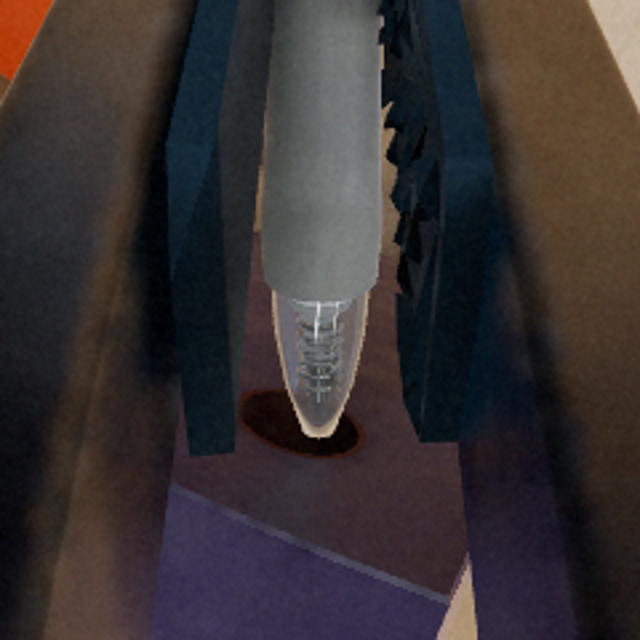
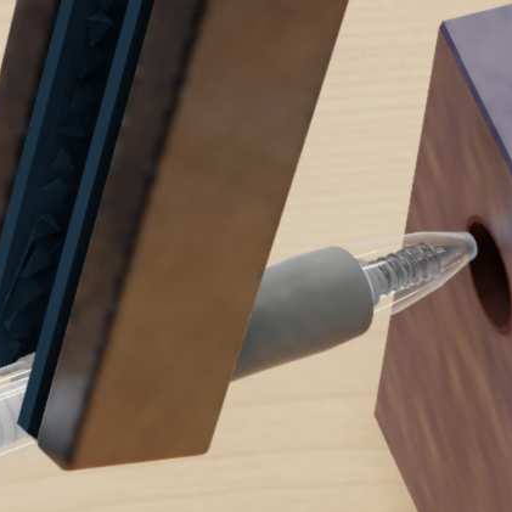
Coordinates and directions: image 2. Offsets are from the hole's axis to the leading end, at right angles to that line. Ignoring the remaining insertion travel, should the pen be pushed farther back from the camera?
Yes.
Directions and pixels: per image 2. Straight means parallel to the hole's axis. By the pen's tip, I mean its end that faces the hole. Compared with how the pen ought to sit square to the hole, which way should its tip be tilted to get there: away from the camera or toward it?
Toward it
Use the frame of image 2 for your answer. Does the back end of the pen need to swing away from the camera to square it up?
Yes
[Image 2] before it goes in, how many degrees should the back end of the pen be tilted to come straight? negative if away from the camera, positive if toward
-15°
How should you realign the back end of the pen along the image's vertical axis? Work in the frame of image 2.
Tilt it up
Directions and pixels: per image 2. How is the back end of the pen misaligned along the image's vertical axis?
Tilted down
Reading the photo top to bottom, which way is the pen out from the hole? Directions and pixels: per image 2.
Toward the top
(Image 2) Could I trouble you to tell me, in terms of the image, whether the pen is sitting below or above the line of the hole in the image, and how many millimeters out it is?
Above, 4.0 mm
